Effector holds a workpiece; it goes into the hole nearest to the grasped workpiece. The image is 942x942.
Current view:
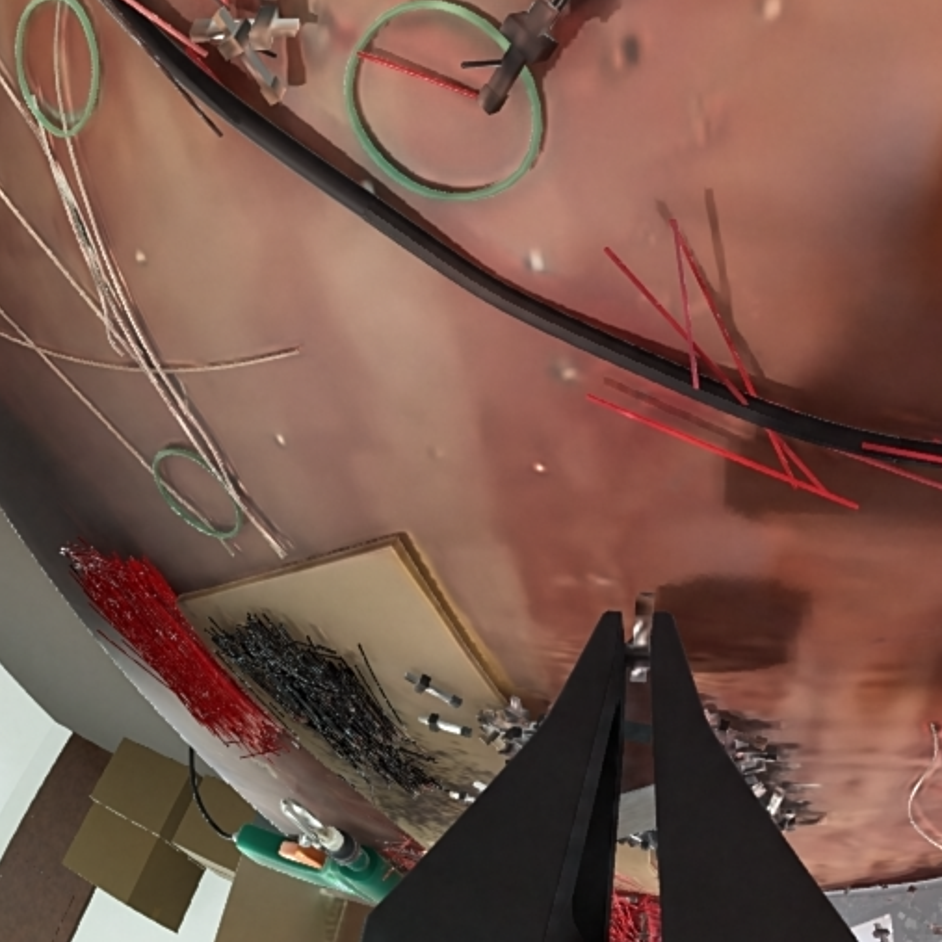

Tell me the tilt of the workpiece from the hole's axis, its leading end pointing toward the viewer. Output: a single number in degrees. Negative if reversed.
18.3

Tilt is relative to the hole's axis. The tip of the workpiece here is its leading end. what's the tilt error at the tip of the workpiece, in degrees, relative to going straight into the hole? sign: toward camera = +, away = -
+18.3°

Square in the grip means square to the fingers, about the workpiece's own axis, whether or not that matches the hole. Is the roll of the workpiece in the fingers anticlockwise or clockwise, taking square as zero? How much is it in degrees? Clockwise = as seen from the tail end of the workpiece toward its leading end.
Anticlockwise, 0.4°

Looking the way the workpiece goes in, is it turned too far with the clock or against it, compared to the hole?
Against it

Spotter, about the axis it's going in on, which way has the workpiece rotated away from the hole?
Counterclockwise
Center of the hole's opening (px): [632, 731]
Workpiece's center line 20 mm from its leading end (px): [645, 596]
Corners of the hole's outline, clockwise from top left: [615, 718], [653, 725], [649, 744], [611, 737]
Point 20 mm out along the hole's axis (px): [638, 686]
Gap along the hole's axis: 23 mm
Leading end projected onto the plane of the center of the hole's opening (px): [631, 732]
